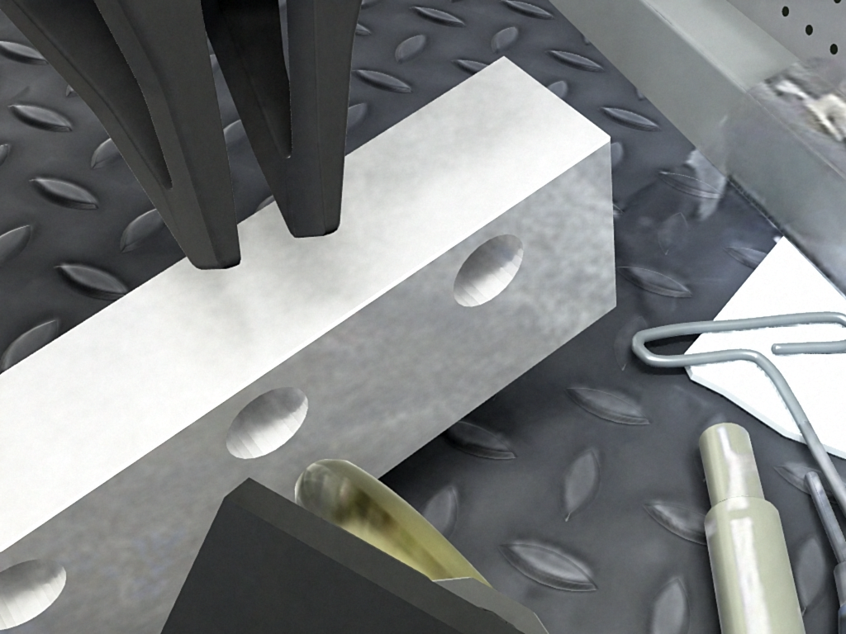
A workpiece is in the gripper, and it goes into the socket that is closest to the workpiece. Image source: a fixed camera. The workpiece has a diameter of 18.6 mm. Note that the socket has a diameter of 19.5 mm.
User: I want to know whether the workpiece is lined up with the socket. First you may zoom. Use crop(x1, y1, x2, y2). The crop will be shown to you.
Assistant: crop(130, 284, 480, 634)
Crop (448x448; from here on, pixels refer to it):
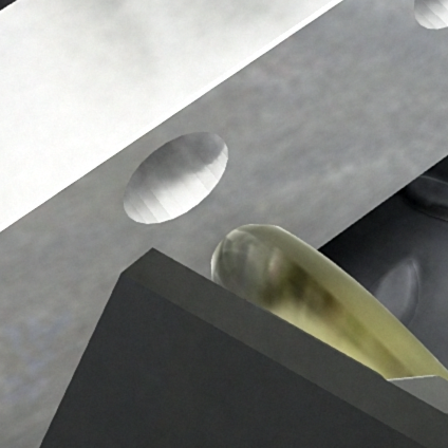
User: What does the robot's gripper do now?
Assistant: Tilt the workpiece's back end 7 degrees left and 4 degrees farther from the camera, pivoting on its leading end. Shift the workpiece 4.7 mm closer to the camera. Then push it straight in.
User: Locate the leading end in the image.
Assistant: (236, 250)
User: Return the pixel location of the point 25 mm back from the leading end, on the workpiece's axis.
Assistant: (335, 345)
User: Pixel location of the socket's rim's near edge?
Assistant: (154, 150)
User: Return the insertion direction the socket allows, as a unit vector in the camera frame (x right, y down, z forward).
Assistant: [-0.58, -0.60, 0.55]
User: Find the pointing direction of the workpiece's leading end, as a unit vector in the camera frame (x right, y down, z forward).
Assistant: [-0.65, -0.49, 0.58]
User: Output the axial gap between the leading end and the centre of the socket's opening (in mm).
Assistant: 15.0 mm
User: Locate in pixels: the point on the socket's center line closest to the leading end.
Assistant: (224, 240)
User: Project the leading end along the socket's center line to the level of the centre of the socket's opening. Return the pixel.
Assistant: (188, 189)
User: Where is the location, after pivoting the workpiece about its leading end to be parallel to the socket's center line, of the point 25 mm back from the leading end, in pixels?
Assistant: (323, 362)
